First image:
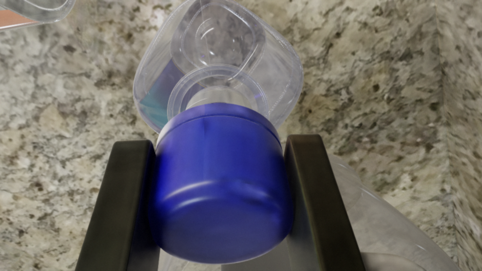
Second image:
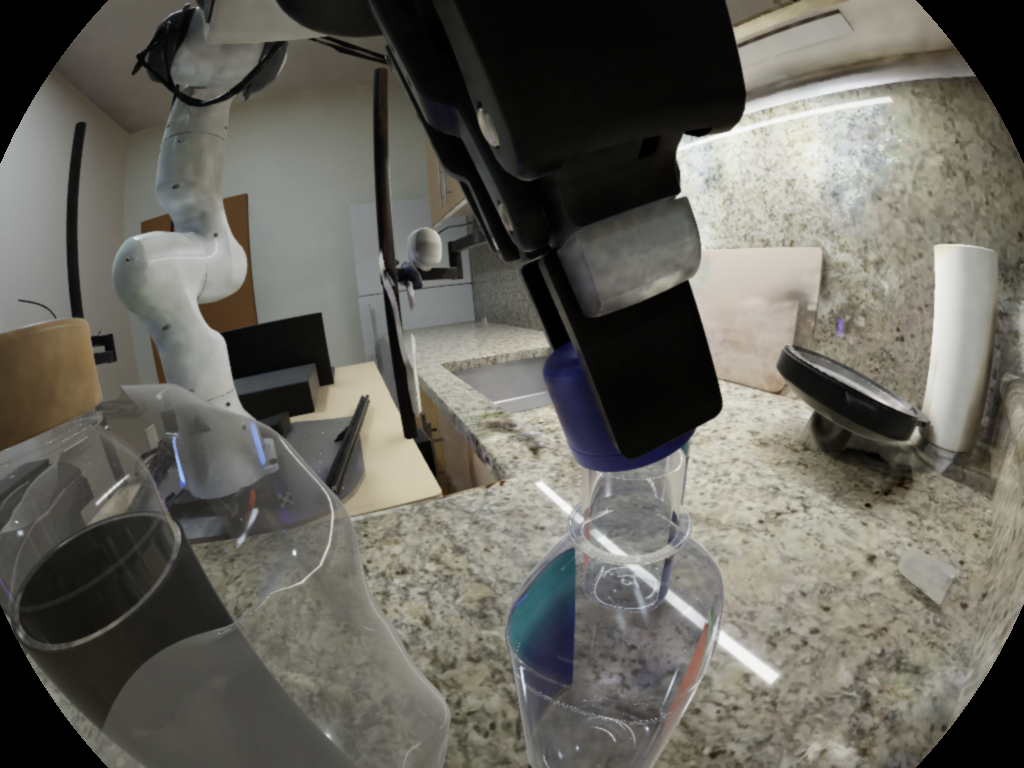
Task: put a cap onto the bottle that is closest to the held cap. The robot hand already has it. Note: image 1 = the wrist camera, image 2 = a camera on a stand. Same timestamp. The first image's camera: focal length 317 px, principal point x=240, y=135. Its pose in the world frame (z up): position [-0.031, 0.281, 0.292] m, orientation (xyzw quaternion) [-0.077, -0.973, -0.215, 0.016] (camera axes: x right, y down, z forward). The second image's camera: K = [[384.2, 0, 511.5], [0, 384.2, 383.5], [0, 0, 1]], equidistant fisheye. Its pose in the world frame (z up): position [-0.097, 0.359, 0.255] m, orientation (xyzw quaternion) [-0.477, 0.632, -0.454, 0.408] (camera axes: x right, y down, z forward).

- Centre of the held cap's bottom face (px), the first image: x=219, y=151
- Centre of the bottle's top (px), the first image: x=219, y=140
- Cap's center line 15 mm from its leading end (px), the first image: x=220, y=200
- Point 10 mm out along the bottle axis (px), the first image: x=219, y=158
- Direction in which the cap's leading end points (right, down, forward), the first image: [-0.07, -0.68, 0.73]
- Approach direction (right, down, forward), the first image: [-0.07, -0.42, 0.91]
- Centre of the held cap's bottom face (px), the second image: x=634, y=432
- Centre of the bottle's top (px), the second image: x=633, y=455
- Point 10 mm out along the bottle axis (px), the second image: x=635, y=416
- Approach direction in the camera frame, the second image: [0.08, 0.96, 0.25]
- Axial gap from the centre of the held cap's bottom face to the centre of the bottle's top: 6.1 mm
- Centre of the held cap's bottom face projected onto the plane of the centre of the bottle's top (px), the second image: x=633, y=455
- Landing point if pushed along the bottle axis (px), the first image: x=219, y=140
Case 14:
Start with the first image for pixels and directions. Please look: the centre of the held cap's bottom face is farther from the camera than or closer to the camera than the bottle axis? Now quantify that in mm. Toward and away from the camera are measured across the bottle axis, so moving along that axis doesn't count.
0.1 mm farther
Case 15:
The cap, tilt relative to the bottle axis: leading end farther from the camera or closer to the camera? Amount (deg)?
18° closer
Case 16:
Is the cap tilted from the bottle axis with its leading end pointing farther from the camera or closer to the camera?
Closer
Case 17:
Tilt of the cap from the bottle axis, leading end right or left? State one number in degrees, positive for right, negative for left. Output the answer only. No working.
-1
